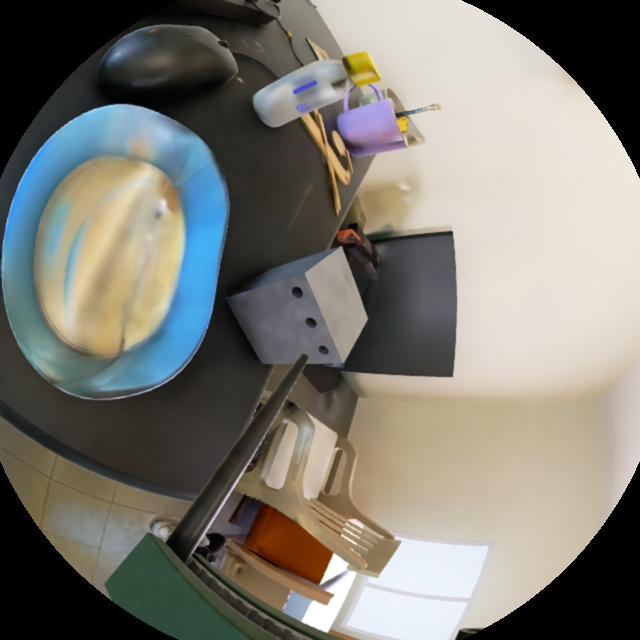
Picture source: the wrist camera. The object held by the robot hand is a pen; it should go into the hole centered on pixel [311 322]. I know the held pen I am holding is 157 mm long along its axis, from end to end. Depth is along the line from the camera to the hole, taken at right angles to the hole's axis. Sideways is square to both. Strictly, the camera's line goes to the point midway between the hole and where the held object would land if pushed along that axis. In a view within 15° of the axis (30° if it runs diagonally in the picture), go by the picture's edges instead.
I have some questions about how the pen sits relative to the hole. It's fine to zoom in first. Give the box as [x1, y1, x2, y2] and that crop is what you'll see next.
[250, 300, 360, 410]
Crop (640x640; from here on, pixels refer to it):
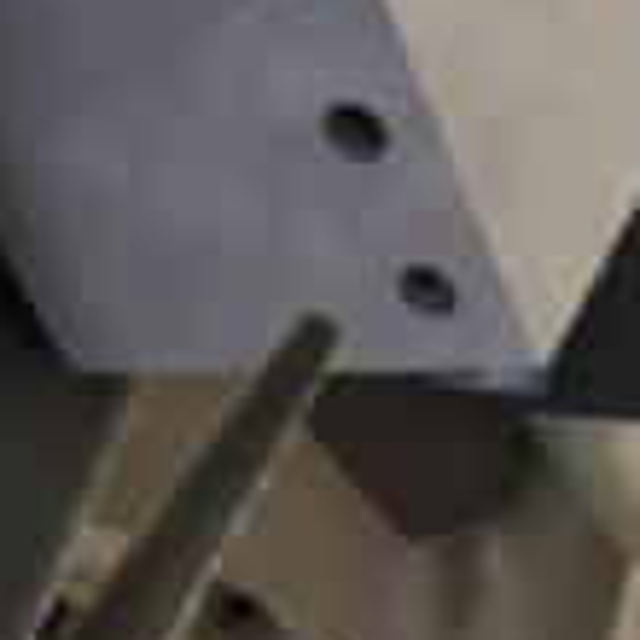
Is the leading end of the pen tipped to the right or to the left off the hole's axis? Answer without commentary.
Left
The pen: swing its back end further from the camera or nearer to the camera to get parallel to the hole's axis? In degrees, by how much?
3.7 deg further
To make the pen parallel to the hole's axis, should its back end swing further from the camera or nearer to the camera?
Further
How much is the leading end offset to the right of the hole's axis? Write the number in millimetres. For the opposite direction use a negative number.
+7.3
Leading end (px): x=321, y=325
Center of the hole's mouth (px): x=354, y=133
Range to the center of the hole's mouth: 11.5 cm
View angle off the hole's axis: 43.8 deg
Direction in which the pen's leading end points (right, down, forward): [0.35, -0.51, 0.79]
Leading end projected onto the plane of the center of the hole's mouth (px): x=440, y=169
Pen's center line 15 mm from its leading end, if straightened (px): x=211, y=468
